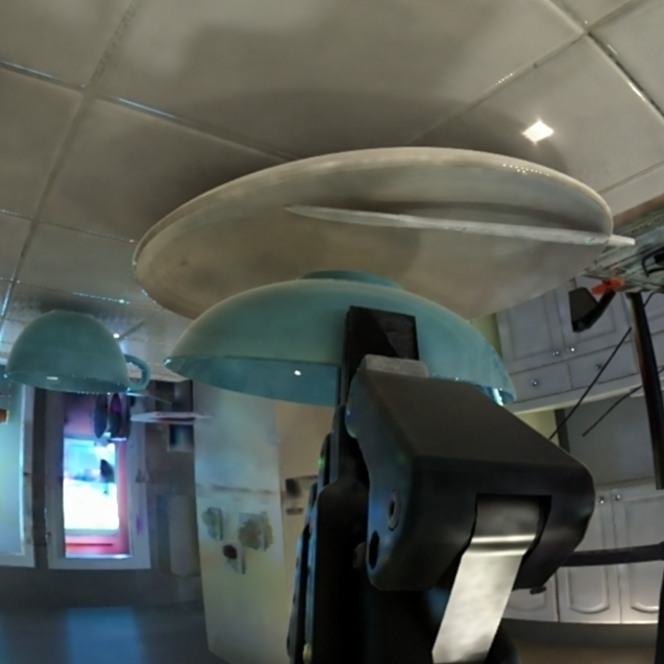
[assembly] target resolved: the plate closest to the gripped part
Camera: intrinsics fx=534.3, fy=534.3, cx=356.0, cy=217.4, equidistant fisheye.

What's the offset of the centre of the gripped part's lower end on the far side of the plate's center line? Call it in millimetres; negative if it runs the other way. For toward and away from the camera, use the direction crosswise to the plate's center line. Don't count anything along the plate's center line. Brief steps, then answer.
Leading end at (349, 289), plate at (376, 283)
Gap along the axis ≈ 4.8 mm
Pushed straight in, it lands at (348, 279)
Its miss has a component of 7.1 px to the near side
Scale that way ≈ 0.69 px/mm
Offset = 7.1 / 0.69 = 10.3 mm
=> -10.3

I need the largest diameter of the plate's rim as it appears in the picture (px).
465 px

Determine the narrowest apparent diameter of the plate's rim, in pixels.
166 px

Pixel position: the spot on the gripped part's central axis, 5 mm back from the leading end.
(348, 300)

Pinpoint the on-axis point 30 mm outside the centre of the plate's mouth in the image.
(382, 347)

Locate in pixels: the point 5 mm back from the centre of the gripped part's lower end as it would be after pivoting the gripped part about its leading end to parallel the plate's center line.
(350, 300)

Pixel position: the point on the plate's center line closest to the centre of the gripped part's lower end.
(376, 293)
